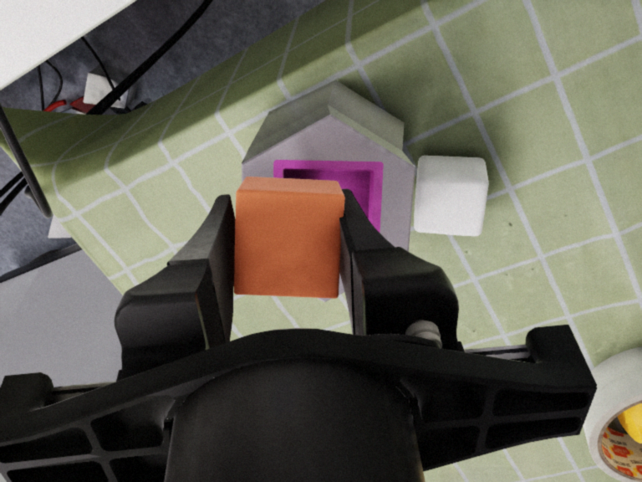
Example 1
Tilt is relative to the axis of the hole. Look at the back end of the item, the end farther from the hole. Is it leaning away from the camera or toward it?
Toward it
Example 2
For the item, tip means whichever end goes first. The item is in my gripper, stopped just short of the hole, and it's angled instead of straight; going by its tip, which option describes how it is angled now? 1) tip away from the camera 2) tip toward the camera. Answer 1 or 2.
1
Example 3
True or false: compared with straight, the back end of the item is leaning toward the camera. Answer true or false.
true
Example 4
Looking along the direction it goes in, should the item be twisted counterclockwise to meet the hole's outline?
Yes.
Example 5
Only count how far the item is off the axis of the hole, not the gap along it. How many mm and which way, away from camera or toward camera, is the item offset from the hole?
2.1 mm toward the camera.
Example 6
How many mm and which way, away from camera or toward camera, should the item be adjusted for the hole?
2.1 mm away from the camera.
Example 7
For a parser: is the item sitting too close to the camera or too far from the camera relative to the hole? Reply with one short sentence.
It is too close to the camera.
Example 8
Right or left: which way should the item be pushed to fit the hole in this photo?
It should be pushed to the right.
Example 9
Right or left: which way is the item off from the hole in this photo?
It's off to the left.
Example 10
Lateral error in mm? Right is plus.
-14.9 mm
